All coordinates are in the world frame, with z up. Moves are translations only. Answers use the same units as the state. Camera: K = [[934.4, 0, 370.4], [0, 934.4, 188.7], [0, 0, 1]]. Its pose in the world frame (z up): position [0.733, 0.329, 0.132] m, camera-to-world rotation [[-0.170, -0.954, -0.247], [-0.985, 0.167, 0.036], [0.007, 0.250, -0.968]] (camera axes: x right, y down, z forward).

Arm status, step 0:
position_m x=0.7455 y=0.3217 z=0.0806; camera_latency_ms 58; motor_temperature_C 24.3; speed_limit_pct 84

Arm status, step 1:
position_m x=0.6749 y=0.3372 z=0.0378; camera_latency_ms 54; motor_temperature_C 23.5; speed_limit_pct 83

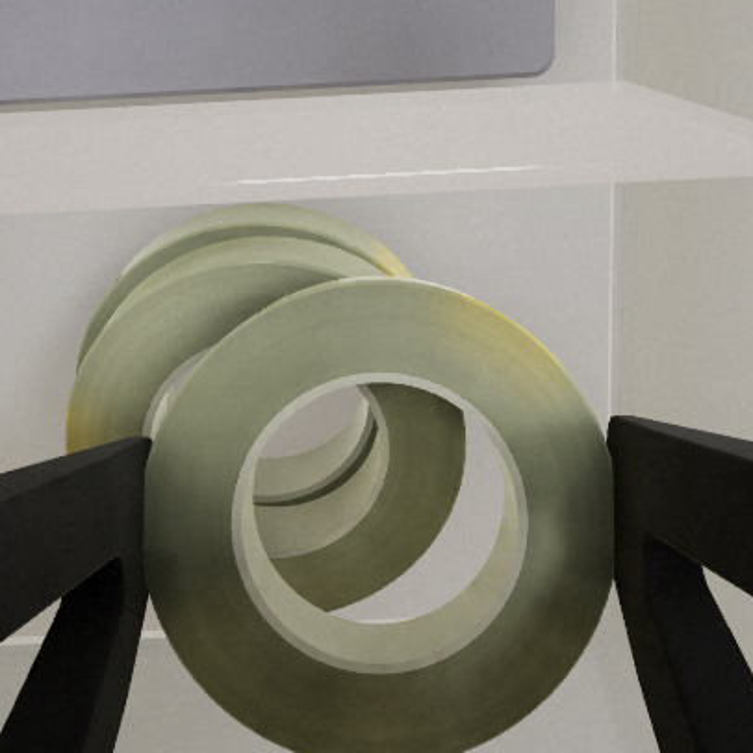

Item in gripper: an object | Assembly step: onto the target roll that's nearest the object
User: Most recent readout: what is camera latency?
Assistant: 54 ms
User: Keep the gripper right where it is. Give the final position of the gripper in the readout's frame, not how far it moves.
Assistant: x=0.6749 y=0.3372 z=0.0378
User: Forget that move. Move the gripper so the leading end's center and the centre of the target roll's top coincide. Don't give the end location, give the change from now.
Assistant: x=0.0023 y=0.0142 z=-0.0103
